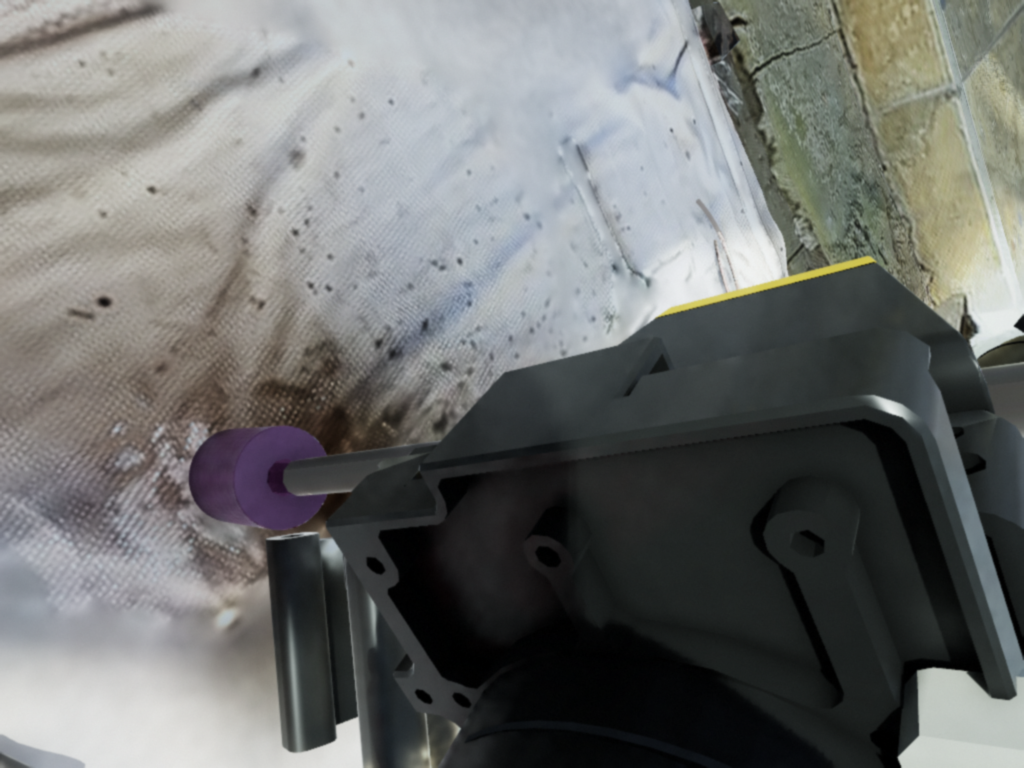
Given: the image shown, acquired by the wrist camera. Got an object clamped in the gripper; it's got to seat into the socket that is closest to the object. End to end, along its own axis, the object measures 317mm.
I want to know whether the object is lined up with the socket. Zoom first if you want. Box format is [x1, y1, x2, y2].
[240, 420, 410, 590]
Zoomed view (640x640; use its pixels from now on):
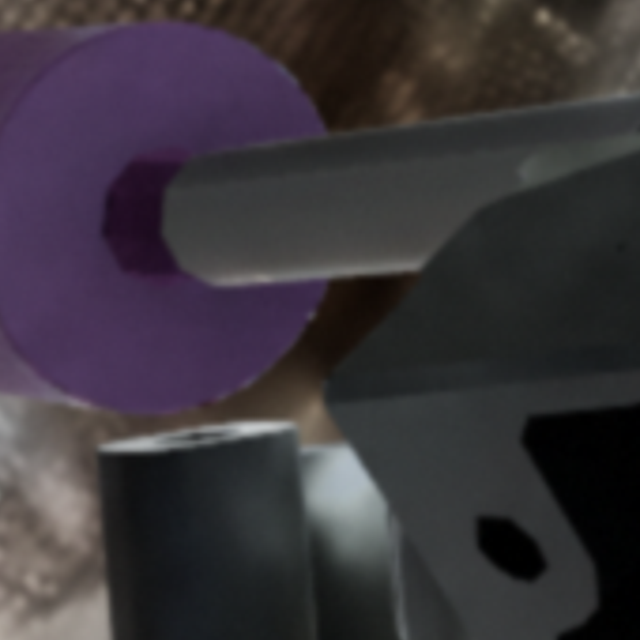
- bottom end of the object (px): (210, 217)
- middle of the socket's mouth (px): (167, 216)
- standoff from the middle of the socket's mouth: 14.3 mm
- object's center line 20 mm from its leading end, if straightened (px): (322, 222)
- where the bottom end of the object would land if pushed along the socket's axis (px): (138, 213)
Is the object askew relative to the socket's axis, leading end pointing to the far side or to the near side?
near side
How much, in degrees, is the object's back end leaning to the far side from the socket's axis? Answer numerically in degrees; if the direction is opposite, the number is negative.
+6
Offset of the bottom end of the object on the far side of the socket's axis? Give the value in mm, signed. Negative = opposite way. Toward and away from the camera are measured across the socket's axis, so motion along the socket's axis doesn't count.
-2.9
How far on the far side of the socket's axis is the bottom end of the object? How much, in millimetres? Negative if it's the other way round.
-2.9
